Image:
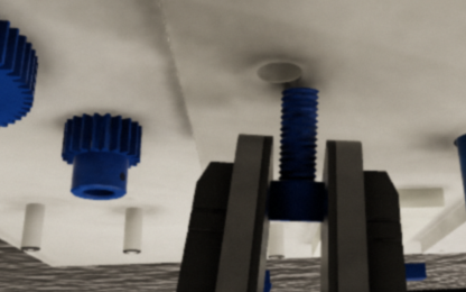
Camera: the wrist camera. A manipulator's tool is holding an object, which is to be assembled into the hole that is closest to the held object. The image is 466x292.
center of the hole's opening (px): [279, 73]
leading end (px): [300, 90]
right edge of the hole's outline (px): [301, 72]
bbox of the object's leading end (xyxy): [281, 87, 319, 94]
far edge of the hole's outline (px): [280, 83]
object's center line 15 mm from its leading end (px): [297, 163]
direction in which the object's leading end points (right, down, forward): [0.03, -0.98, 0.17]
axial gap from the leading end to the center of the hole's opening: 2.2 mm
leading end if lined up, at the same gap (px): [279, 83]

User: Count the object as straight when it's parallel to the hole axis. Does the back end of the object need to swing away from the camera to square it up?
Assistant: No

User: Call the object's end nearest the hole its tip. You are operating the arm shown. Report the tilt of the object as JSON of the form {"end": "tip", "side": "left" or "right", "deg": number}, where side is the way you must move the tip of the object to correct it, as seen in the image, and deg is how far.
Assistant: {"end": "tip", "side": "left", "deg": 4}

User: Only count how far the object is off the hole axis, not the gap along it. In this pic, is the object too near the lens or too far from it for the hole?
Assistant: Too far

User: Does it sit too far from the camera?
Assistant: Yes.
